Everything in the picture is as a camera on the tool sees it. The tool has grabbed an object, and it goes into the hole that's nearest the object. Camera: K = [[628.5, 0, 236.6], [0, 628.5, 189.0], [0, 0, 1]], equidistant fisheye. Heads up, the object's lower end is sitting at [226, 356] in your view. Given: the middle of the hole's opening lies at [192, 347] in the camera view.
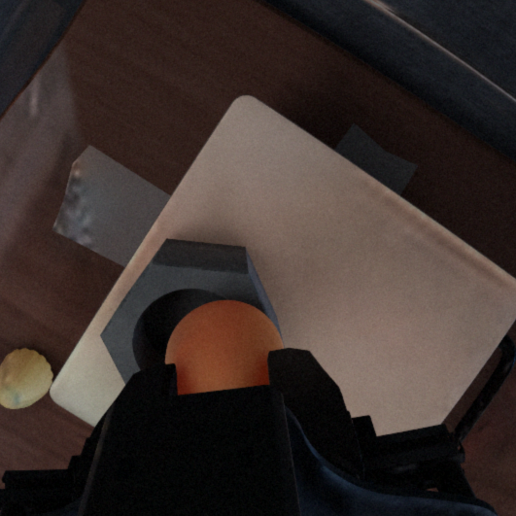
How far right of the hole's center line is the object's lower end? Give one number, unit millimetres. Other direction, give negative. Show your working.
Leading end at [226, 356], hole at [192, 347]
Gap along the axis ≈ 1.5 mm
Pushed straight in, it lands at [226, 354]
Its miss has a component of 34.6 px right
Scale that way ≈ 3.22 px/mm
Offset = 34.6 / 3.22 = 10.7 mm
=> 10.7
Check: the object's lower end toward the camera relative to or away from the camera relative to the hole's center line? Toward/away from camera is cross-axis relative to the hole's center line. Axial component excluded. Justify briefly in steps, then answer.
Leading end at [226, 356], hole at [192, 347]
Gap along the axis ≈ 1.5 mm
Pushed straight in, it lands at [226, 354]
Its miss has a component of 4.0 px away from the camera
Scale that way ≈ 2.99 px/mm
Offset = 4.0 / 2.99 = 1.3 mm
=> away
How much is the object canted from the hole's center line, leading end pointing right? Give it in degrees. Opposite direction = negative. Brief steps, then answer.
Leading end at [226, 356]
20 mm back along its center line: [226, 380]
If it were straight, that would be at [226, 380]
The difference has a component of 0.1 px right
At about 3.59 px/mm, that's 0.1 / 3.59 = 0.0 mm
Its rear end leans asin(0.0 / 20) = 0° that way
=> 0
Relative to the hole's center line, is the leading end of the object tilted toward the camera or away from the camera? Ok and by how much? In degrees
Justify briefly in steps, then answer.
Leading end at [226, 356]
20 mm back along its center line: [226, 380]
If it were straight, that would be at [226, 380]
The difference has a component of 0.1 px toward the camera
At about 3.27 px/mm, that's 0.1 / 3.27 = 0.0 mm
Its rear end leans asin(0.0 / 20) = 0° that way
=> 0 deg
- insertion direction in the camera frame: [-0.01, -0.09, 1.00]
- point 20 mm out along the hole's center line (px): [188, 370]
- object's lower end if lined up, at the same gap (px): [192, 348]
